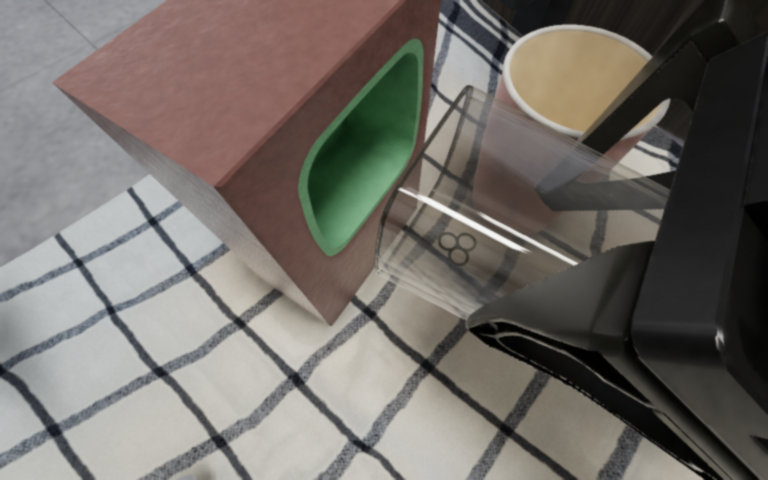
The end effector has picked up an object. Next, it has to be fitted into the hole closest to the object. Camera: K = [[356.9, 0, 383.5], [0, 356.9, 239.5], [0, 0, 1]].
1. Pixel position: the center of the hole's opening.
(371,161)

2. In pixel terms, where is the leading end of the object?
(419,187)

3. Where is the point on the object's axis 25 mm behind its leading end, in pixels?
(478,218)

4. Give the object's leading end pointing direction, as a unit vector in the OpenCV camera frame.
[-0.86, -0.48, 0.18]

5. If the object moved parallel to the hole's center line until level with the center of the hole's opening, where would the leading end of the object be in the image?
(370,161)

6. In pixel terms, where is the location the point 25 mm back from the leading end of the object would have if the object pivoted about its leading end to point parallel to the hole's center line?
(478,219)

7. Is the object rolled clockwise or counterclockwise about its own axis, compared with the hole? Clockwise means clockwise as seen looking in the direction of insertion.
Clockwise

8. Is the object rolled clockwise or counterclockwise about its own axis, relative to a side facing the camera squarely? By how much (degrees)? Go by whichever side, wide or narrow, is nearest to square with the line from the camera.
33° clockwise

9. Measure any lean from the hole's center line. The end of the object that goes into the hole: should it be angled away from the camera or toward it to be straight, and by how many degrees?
Away from the camera, 4°

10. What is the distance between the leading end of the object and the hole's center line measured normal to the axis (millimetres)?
1
